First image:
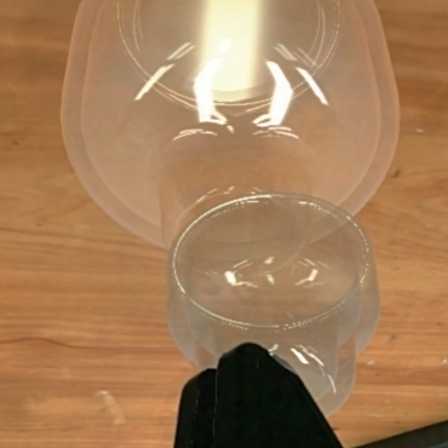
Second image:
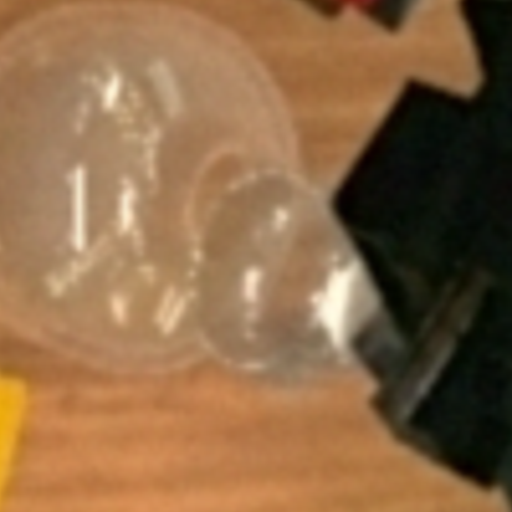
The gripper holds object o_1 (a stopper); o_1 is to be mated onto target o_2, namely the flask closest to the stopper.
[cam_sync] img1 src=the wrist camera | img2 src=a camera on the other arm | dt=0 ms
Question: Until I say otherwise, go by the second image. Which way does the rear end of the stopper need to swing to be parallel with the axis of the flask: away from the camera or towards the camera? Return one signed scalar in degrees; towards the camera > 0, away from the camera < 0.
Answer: +1
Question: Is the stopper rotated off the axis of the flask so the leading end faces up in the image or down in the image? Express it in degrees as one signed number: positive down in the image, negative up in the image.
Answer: -3
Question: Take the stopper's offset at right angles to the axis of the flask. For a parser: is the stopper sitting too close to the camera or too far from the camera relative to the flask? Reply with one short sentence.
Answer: It is too close to the camera.
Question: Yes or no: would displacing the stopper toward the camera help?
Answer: No
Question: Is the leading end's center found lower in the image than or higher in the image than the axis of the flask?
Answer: Lower
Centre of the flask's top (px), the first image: (237, 236)
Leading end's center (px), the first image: (271, 265)
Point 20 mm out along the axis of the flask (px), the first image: (240, 316)
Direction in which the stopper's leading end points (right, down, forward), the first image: [-0.09, -0.75, 0.66]
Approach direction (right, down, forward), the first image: [-0.09, -0.78, 0.61]
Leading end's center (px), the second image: (262, 269)
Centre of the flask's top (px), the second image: (240, 210)
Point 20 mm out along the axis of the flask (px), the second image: (303, 224)
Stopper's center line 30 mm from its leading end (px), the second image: (362, 307)
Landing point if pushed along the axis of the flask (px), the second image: (218, 258)
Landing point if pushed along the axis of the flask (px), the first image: (268, 208)
